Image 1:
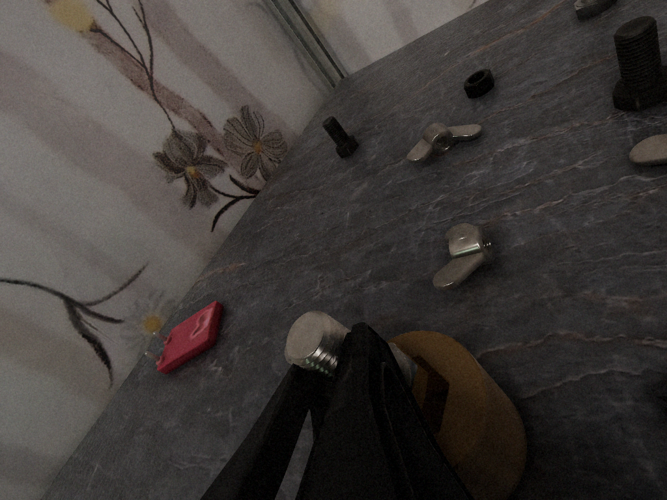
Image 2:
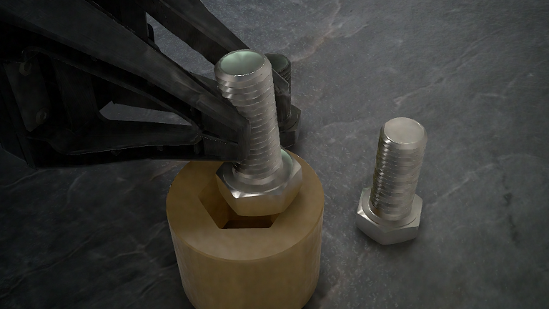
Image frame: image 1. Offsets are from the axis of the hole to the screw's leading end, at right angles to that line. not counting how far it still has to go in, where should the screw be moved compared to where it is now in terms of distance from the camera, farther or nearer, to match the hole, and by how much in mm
nearer, 5 mm
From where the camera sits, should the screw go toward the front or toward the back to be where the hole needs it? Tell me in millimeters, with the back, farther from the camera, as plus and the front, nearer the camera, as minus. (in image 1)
-5 mm
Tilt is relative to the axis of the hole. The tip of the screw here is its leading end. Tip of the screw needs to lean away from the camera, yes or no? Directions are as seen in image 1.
No
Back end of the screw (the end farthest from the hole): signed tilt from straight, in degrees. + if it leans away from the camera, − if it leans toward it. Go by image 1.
-4°
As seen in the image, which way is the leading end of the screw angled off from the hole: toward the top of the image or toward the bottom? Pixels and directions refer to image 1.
top
